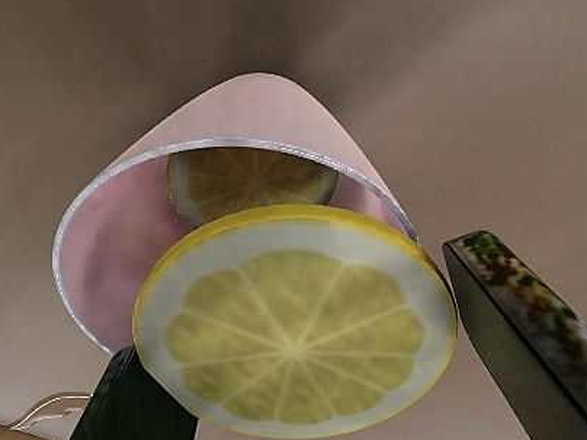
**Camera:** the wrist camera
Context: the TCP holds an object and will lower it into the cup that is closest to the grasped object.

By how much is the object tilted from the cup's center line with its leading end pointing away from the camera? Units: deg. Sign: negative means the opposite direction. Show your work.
If it were straight, the object would be seen about 56° from end-on
It's seen about 50° from end-on
Its rear end leans 56 - 50 = 6° toward the camera, so its leading end points away from the camera
So: 6
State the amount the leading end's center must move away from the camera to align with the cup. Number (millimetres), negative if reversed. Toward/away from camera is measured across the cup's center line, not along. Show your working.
Leading end at (294, 335), cup at (243, 304)
Gap along the axis ≈ 7.7 mm
Pushed straight in, it lands at (292, 302)
Its miss has a component of 3.2 px toward the camera
Scale that way ≈ 3.16 px/mm
Offset = 3.2 / 3.16 = 1.0 mm
So: 1.0
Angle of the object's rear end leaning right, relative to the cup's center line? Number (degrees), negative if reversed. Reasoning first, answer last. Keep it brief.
Leading end at (294, 335)
10 mm back along its center line: (295, 386)
If it were straight, that would be at (296, 390)
The difference has a component of 1.1 px left
At about 6.11 px/mm, that's 1.1 / 6.11 = 0.2 mm
Its rear end leans asin(0.2 / 10) = 1° that way, so its leading end points right
So: -1
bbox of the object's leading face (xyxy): [139, 201, 450, 422]
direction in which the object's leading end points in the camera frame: [0.00, -0.47, 0.88]
